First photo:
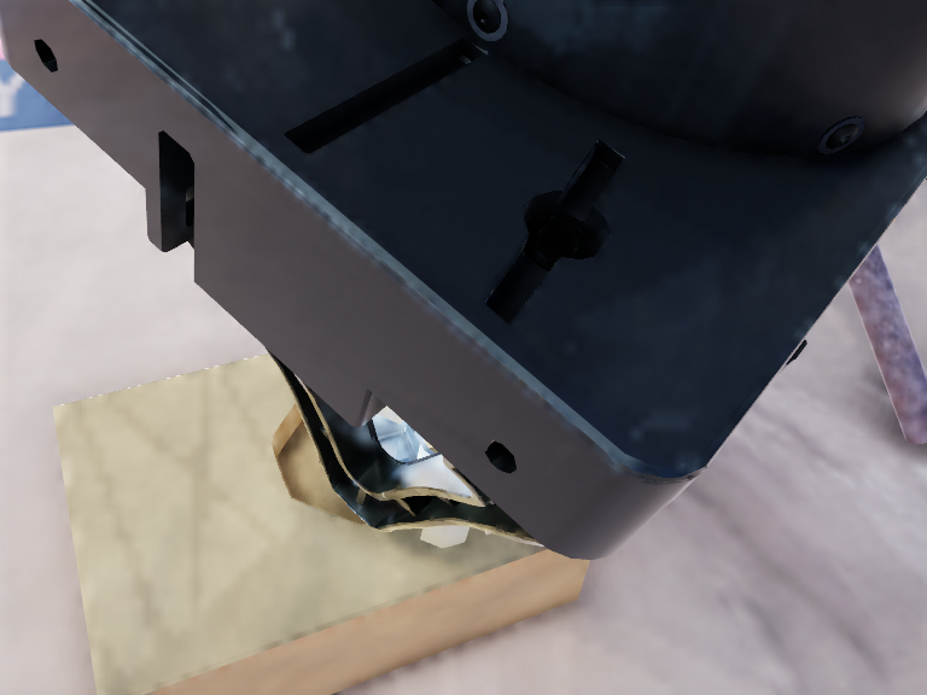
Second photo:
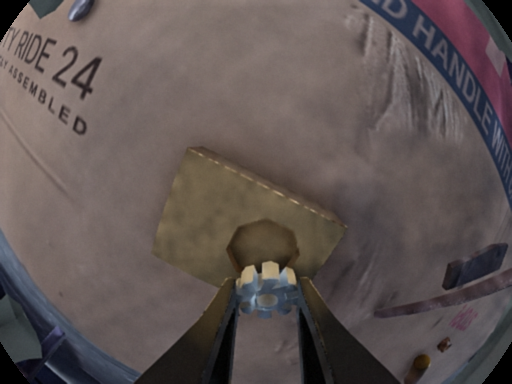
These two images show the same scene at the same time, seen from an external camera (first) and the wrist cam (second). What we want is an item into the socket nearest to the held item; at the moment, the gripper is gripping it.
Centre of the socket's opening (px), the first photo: (367, 442)
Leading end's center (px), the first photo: (442, 469)
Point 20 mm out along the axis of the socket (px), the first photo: (366, 373)
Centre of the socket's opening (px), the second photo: (263, 252)
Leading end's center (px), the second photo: (267, 283)
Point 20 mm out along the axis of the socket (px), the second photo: (263, 276)
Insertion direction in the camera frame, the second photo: [0.03, -0.23, 0.97]
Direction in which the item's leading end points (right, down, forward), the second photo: [0.03, -0.34, 0.94]
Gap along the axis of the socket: 4 mm
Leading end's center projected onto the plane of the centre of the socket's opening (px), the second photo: (266, 279)
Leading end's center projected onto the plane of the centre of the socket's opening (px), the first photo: (441, 483)
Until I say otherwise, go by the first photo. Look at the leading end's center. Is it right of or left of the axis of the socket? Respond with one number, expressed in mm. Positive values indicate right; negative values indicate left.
14
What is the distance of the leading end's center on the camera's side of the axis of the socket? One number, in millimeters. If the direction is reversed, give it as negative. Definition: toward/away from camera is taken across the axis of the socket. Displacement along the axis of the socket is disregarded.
9
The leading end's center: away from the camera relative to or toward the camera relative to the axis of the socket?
Toward
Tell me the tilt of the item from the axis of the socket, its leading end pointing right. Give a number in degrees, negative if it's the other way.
-5
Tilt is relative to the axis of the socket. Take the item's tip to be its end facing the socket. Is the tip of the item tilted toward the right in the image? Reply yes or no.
no
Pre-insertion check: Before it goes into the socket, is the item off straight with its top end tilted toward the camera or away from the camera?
Its top end is tilted 4° toward the camera.
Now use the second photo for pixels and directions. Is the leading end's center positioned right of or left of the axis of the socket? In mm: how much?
Right, 2 mm
